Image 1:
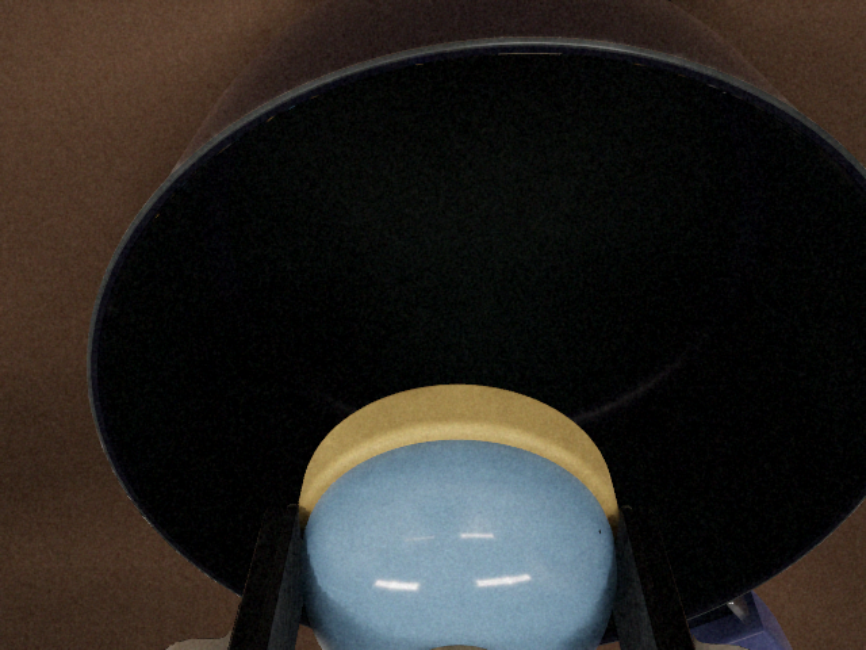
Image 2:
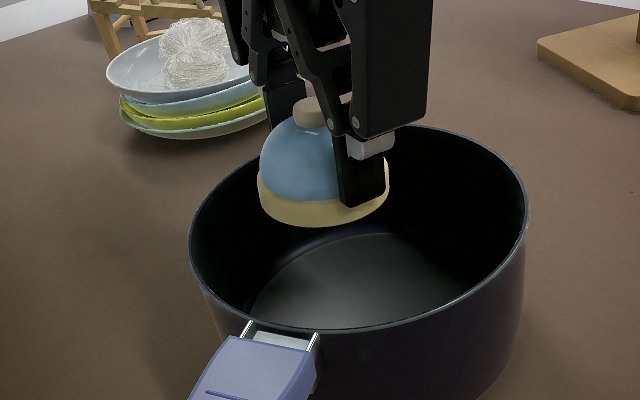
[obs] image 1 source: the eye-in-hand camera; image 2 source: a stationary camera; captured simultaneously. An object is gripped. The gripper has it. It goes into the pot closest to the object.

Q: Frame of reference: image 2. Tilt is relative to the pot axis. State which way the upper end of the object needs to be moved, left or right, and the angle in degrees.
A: Left, 4.0 degrees
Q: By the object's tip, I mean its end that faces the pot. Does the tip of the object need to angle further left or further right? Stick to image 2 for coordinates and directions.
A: Further right
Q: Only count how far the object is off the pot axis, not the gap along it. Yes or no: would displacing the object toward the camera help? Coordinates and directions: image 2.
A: Yes
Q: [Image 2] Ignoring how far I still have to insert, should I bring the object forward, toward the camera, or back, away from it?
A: I should bring it forward.
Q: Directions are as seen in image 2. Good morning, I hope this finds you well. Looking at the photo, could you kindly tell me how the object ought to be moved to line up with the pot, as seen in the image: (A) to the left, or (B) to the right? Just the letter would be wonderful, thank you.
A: B
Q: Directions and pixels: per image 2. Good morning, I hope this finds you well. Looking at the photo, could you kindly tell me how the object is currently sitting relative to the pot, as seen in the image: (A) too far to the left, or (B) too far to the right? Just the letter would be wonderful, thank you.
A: A
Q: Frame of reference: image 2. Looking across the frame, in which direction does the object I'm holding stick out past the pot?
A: To the left.
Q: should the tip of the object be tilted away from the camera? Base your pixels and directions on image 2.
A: yes
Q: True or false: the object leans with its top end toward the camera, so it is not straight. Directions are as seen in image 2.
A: False
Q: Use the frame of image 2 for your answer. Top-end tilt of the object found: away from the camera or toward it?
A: The top end is tilted 2.7° away from the camera.
